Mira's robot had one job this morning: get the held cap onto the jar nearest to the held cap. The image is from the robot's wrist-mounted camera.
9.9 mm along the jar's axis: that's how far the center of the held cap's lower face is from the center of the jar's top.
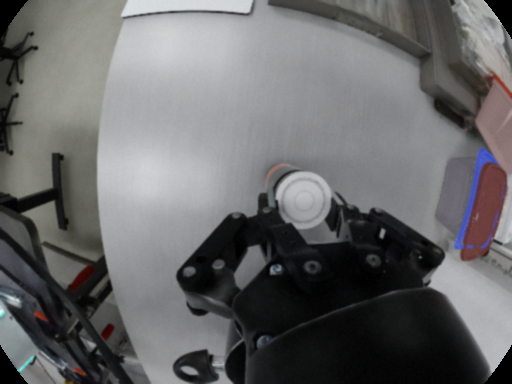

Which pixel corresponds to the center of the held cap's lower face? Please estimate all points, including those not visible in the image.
x=300, y=198

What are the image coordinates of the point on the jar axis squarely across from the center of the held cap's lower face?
x=300, y=198

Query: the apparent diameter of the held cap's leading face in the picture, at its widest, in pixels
54 px

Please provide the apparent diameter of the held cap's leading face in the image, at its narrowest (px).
52 px

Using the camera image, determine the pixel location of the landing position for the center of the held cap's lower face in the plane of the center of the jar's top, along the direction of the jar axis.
x=297, y=195

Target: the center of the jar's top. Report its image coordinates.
x=297, y=195

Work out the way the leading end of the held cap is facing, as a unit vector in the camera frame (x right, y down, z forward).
[0.02, -0.14, 0.99]

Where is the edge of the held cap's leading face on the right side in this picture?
x=326, y=197

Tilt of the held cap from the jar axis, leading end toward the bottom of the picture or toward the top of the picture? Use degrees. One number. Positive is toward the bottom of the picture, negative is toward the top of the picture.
4.2

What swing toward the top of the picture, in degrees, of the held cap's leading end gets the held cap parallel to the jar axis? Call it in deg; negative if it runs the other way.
4.2

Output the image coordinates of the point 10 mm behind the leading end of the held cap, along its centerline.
x=303, y=200
